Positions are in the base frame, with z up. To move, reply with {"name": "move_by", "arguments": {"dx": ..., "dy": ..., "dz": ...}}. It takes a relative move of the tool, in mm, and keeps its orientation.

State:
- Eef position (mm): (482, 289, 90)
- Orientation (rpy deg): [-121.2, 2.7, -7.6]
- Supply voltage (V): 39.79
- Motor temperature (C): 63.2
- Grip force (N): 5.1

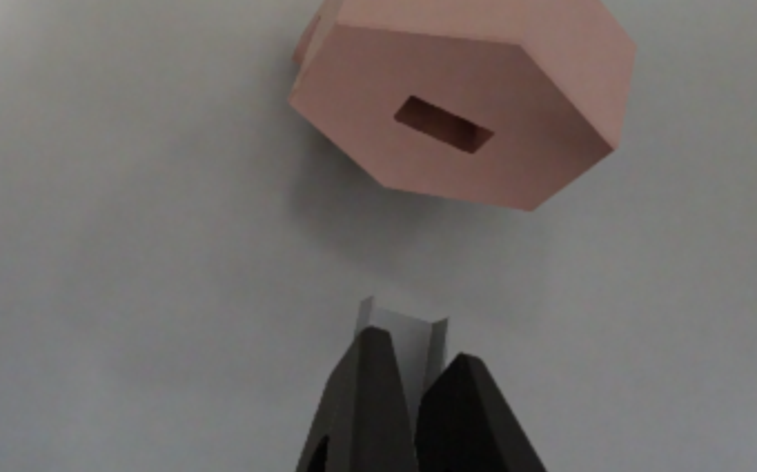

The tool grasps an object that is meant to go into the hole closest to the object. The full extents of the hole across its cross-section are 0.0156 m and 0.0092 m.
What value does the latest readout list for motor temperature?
63.2 C
